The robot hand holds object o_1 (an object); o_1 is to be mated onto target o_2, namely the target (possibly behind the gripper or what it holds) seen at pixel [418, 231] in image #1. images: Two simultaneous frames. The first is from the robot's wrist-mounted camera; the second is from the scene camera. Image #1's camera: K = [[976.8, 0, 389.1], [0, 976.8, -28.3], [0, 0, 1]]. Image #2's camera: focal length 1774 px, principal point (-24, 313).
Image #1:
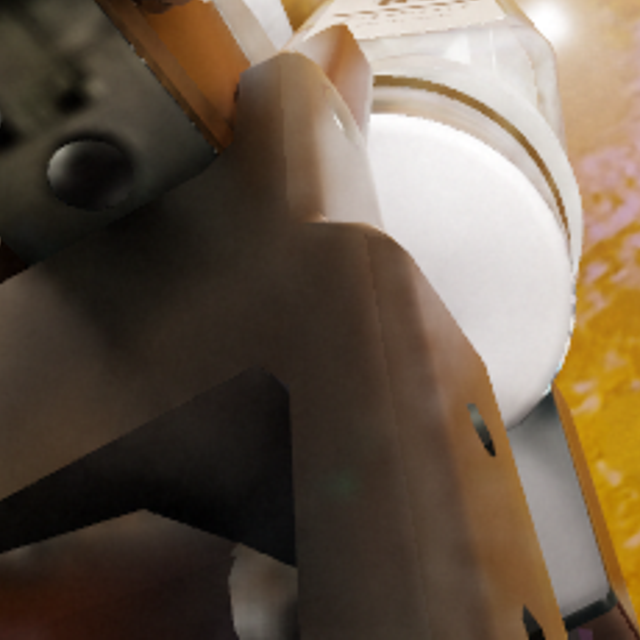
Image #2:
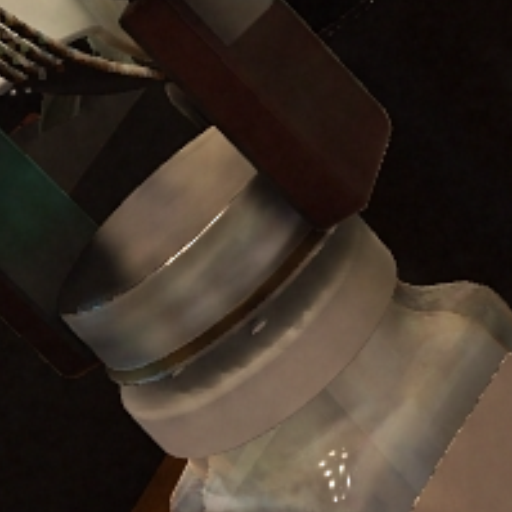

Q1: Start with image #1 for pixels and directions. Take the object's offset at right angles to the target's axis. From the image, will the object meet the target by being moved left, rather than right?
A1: No

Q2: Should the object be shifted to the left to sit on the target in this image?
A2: No

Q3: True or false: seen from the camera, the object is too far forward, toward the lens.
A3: False

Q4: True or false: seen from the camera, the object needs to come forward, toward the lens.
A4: True

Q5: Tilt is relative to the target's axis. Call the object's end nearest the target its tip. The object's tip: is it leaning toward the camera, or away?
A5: toward

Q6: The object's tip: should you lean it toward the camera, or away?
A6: away

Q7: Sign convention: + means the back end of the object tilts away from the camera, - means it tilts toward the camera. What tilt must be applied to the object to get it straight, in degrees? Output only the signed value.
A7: -4.1
